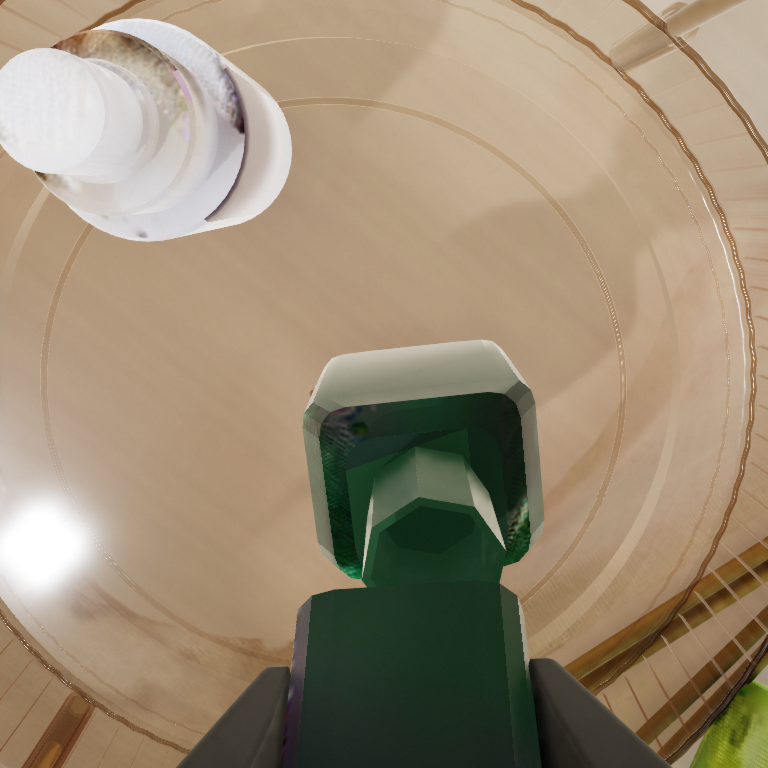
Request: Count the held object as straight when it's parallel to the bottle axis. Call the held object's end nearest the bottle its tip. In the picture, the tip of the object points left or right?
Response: right
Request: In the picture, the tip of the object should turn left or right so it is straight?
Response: left
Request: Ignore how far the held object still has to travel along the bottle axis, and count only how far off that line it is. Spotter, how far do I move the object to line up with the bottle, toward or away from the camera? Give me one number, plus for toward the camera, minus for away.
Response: +3 mm
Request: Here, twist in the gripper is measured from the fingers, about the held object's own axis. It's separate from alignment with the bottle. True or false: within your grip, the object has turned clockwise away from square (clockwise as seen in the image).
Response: False
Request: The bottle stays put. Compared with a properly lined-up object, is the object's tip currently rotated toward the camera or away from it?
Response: The tip is rotated 14° toward the camera.
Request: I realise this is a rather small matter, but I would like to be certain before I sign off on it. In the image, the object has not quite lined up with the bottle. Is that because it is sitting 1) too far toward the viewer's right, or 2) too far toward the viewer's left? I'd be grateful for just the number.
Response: 2
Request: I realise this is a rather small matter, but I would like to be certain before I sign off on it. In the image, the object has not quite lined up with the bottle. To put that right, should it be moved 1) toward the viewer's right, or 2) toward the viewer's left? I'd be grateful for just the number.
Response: 1
